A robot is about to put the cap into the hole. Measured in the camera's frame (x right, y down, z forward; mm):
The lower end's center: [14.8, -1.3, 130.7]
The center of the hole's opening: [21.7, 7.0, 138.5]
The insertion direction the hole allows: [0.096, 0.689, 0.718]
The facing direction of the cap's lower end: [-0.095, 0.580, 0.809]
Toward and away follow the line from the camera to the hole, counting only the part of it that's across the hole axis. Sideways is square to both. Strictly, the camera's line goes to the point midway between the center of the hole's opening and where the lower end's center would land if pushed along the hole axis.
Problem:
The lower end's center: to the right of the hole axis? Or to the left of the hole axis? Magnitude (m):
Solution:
Left, 0.0058 m

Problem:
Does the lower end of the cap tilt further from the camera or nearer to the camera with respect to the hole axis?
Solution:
Further

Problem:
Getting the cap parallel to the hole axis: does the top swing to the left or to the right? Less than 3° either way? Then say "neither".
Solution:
Left
